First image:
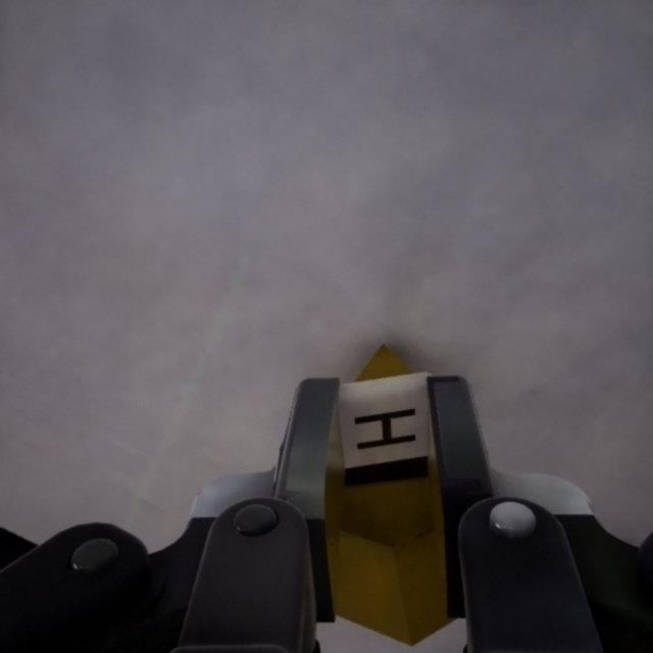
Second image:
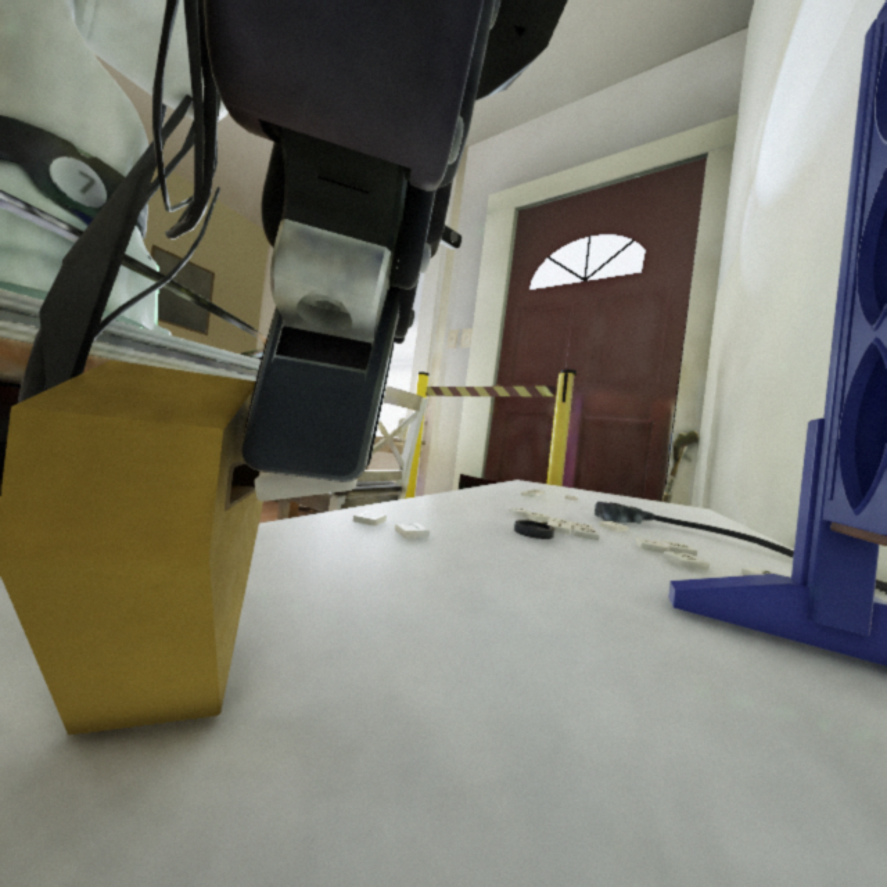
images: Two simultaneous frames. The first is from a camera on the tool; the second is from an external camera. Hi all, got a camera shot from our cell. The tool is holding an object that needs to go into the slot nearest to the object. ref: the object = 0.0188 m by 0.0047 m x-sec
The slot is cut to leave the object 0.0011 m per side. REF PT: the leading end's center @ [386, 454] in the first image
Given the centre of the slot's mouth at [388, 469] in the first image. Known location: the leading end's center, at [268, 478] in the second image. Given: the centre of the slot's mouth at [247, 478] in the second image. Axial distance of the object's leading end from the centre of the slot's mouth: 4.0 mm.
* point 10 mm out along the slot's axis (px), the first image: [381, 428]
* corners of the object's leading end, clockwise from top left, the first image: [337, 452], [431, 438], [437, 456], [340, 471]
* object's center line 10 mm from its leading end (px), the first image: [384, 419]
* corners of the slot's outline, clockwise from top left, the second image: [233, 467], [261, 458], [258, 486], [229, 504]
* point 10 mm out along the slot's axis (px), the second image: [298, 481]
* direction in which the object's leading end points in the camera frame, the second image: [-0.98, 0.10, -0.20]
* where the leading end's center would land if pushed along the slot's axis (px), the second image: [247, 476]
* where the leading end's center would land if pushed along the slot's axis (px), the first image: [389, 470]
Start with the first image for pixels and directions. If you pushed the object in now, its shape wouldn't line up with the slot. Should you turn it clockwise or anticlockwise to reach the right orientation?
Turn it clockwise.
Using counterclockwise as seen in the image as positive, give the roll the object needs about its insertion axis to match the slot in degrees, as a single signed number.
-8
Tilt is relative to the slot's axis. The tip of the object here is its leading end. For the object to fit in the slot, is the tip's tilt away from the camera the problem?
Yes
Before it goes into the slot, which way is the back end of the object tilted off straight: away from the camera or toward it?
The back end is tilted 13° toward the camera.
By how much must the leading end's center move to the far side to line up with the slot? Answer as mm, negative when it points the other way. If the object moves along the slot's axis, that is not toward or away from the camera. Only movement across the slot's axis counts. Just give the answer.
0
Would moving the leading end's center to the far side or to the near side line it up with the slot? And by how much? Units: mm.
0 mm
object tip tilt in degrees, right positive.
-5
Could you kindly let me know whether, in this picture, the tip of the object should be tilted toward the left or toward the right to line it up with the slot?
The tip should be tilted toward the right.
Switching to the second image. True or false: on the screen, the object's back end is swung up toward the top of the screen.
True
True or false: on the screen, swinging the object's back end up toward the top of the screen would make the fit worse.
True
